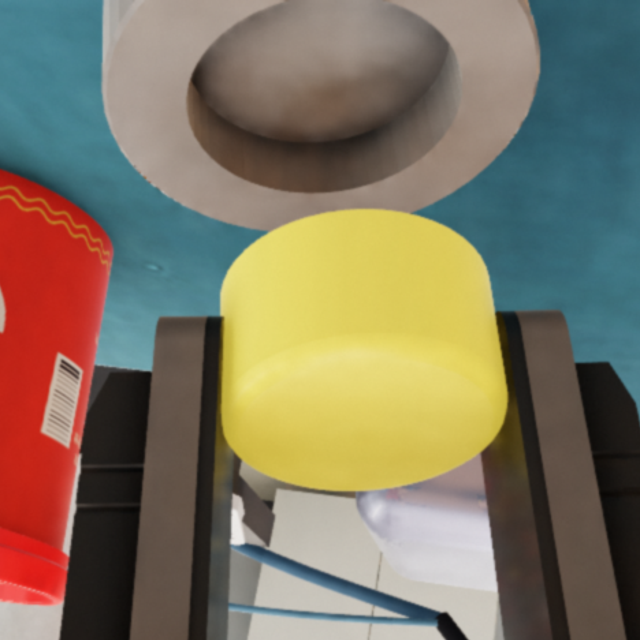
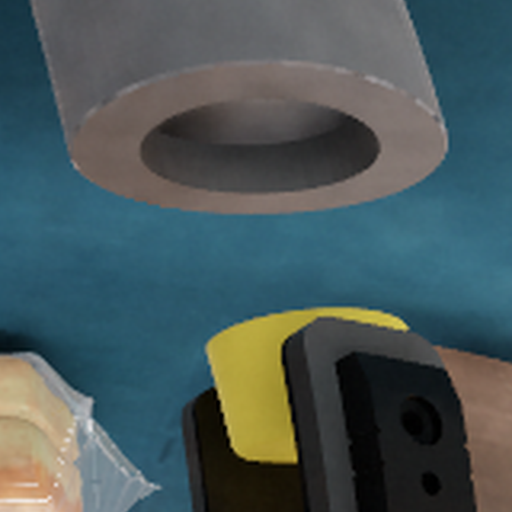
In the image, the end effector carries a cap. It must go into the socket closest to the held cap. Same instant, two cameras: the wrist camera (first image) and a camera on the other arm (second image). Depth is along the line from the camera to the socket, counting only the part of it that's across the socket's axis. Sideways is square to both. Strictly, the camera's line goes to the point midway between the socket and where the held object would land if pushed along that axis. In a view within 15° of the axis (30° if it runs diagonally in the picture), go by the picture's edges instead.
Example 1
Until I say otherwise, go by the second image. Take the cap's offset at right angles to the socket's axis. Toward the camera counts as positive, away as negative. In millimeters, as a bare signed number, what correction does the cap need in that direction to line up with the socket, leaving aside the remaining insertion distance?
0.9
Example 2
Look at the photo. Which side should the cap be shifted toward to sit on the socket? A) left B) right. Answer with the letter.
A
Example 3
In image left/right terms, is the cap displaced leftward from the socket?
No
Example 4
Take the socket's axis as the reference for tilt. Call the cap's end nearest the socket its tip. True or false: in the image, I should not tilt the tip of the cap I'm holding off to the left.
True
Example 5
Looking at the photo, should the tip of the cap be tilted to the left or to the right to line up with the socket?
To the right.
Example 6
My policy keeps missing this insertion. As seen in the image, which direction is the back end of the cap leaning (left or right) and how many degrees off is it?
Right, 6 degrees
